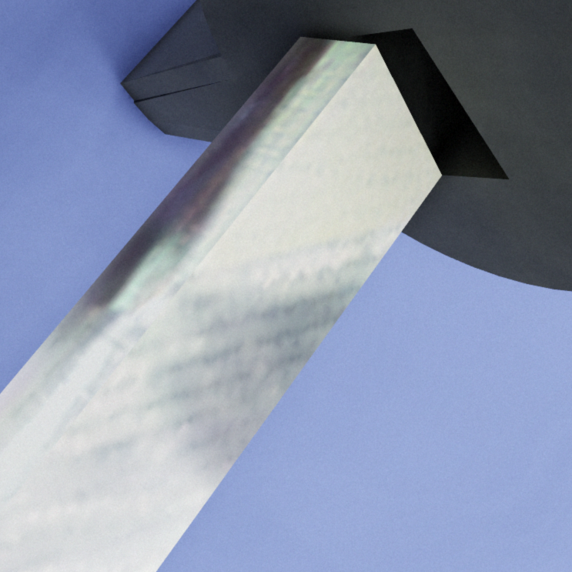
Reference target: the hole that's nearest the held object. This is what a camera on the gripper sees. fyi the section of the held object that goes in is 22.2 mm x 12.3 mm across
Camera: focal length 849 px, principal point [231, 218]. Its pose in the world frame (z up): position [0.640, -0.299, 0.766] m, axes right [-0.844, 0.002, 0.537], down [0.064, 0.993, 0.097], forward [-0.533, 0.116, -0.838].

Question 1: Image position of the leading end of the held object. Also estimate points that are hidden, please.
[372, 107]
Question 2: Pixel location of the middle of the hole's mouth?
[420, 109]
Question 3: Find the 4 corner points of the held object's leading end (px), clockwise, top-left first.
[299, 35], [375, 44], [442, 176], [370, 158]
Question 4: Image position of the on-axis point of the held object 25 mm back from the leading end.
[251, 261]
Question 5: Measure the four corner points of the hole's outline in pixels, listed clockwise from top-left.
[330, 38], [412, 28], [510, 180], [426, 174]
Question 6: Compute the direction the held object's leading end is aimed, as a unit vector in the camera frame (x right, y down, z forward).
[0.61, -0.74, 0.28]
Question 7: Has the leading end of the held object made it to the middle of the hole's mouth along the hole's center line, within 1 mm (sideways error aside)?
Yes
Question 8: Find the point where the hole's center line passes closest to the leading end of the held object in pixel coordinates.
[418, 111]
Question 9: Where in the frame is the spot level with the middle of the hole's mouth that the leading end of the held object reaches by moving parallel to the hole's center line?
[374, 104]
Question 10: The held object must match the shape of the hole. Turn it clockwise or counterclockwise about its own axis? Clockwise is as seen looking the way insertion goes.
Counterclockwise
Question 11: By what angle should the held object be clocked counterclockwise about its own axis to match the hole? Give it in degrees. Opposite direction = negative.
+11
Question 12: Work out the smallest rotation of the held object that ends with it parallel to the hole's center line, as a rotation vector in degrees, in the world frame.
[1, -1, 0]
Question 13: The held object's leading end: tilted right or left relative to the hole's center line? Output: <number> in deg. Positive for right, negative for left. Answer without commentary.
0
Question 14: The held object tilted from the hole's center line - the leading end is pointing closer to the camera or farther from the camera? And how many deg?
1° closer
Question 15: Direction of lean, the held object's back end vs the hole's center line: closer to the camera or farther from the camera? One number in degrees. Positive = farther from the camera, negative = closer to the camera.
+1
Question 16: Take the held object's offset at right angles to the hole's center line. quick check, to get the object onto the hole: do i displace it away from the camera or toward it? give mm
toward the camera, 6 mm
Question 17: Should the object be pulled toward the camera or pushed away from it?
pulled
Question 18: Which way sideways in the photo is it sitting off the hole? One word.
left
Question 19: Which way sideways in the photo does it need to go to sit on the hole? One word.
right
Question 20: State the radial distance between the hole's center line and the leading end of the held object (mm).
7
